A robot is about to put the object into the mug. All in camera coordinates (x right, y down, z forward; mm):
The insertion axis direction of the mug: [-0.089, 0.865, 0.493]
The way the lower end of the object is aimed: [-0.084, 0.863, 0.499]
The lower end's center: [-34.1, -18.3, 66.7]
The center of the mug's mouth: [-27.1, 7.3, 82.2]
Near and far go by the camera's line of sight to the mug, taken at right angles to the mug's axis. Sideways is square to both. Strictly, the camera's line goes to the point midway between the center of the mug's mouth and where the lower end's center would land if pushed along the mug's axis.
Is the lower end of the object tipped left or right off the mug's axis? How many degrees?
0°
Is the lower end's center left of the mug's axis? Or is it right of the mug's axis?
left
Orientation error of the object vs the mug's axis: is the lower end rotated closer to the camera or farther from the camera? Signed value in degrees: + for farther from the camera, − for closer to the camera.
0
